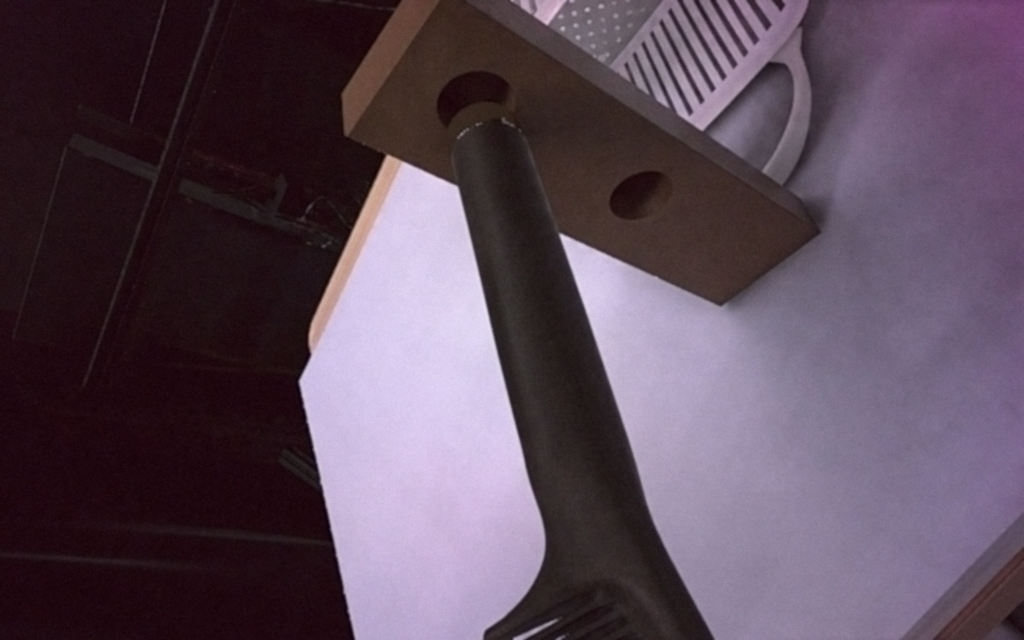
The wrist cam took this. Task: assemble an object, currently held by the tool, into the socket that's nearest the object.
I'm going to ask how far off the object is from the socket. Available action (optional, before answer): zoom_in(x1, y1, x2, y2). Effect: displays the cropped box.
zoom_in(270, 0, 640, 370)
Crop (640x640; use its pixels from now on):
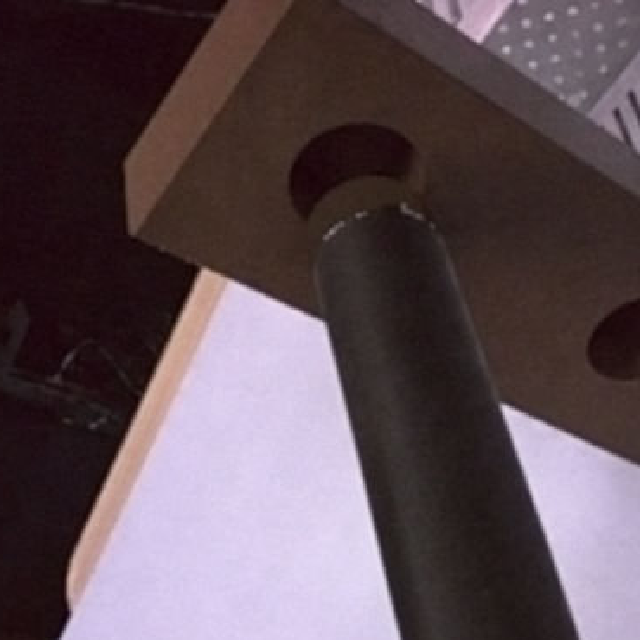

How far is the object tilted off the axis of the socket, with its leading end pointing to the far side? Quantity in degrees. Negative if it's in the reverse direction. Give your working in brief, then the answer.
Leading end at (368, 225)
50 mm back along its center line: (436, 485)
If it were straight, that would be at (432, 483)
The difference has a component of 3.2 px to the far side
At about 5.24 px/mm, that's 3.2 / 5.24 = 0.6 mm
Its rear end leans asin(0.6 / 50) = 1° that way, so its leading end points to the near side
Final answer: -1

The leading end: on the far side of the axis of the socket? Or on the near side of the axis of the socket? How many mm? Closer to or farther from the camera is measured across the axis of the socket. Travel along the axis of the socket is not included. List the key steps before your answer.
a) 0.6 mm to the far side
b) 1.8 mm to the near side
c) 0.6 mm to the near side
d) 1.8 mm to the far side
Leading end at (368, 225), socket at (356, 183)
Gap along the axis ≈ 8.0 mm
Pushed straight in, it lands at (360, 192)
Its miss has a component of 9.9 px to the far side
Scale that way ≈ 5.63 px/mm
Offset = 9.9 / 5.63 = 1.8 mm
Final answer: d
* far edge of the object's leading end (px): (380, 273)
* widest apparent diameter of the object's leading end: 127 px
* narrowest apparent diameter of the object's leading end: 102 px
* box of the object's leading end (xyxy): [305, 171, 431, 275]
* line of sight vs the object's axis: 39 deg
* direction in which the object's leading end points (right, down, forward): [-0.19, -0.79, 0.58]
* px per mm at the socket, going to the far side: 5.7
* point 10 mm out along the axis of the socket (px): (367, 225)
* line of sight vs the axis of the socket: 36 deg
